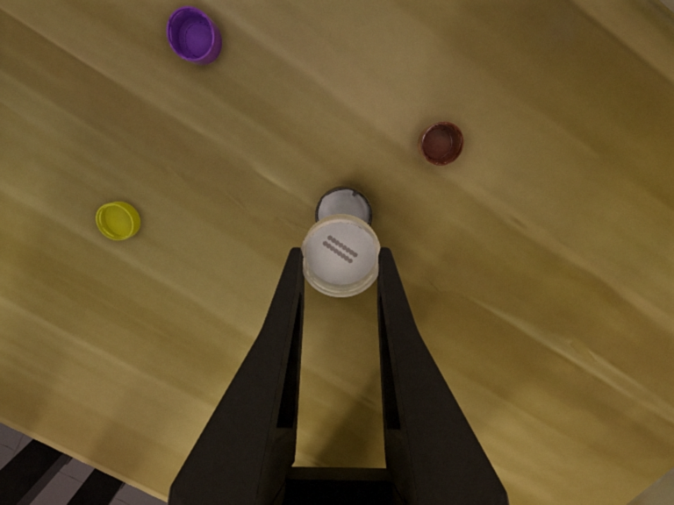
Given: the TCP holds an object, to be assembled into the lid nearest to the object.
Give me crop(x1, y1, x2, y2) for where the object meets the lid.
crop(260, 100, 470, 310)
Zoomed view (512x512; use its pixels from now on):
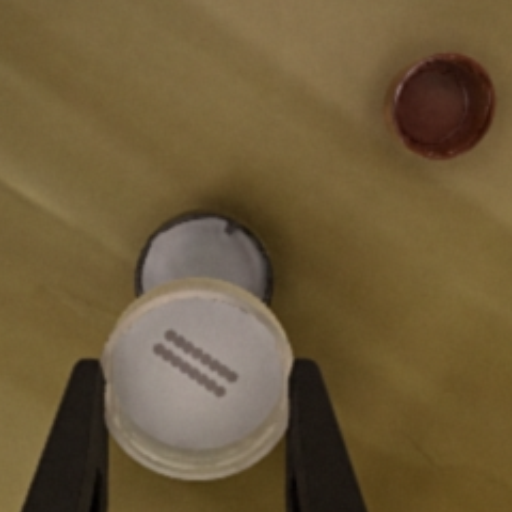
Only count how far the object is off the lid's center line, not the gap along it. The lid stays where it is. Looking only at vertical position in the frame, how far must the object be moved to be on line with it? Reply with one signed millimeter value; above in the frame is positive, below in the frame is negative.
-13.3 mm
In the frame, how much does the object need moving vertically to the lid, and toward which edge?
13.3 mm, toward the bottom edge
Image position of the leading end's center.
[197, 367]
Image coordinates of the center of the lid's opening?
[203, 283]
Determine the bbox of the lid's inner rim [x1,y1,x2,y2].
[137, 216, 269, 347]
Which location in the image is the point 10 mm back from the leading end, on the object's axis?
[196, 386]
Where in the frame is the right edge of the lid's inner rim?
[270, 284]
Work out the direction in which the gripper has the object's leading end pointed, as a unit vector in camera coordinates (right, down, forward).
[0.03, -0.30, 0.95]
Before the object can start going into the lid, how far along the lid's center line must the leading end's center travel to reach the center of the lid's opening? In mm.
Hard to tell when looking along the axis: roughly 128 to 156 mm. A look from the side would settle it.
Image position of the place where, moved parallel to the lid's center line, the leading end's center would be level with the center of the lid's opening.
[208, 240]
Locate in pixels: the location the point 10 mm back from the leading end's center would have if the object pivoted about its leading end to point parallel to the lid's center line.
[196, 386]
